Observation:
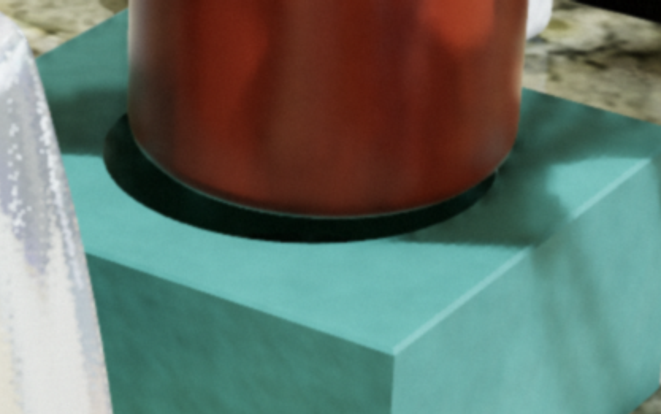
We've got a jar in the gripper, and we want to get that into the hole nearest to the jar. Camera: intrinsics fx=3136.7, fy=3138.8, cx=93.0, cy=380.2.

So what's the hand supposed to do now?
Shift the jar 3.8 mm to the left and 4.8 mm nearer to the camera. Then push it straight in.

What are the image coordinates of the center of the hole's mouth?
(299, 153)

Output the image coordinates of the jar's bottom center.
(321, 136)

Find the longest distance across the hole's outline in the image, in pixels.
395 px

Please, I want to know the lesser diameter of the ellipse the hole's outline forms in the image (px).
169 px

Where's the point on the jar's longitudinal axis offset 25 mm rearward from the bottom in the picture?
(327, 12)

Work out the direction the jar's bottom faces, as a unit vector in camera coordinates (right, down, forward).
[-0.01, 0.86, 0.52]

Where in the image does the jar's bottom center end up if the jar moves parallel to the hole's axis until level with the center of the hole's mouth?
(320, 143)

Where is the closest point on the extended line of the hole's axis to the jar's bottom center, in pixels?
(299, 146)
